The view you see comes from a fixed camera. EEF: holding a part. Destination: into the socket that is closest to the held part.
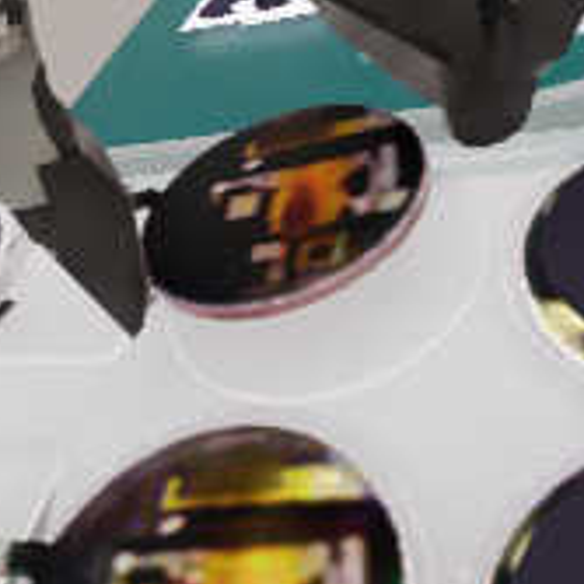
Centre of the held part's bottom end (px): (284, 209)
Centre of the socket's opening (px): (316, 261)
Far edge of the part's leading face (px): (253, 139)
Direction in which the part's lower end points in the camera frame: [0.40, 0.81, 0.43]
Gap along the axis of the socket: 7 mm
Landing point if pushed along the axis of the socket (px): (298, 241)
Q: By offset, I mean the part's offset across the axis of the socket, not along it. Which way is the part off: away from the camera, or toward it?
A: away
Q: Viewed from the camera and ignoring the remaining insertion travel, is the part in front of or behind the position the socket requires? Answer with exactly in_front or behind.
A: behind
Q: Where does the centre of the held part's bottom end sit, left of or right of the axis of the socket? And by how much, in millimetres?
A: Left, 1 mm
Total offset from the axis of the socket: 6 mm
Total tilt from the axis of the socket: 1°
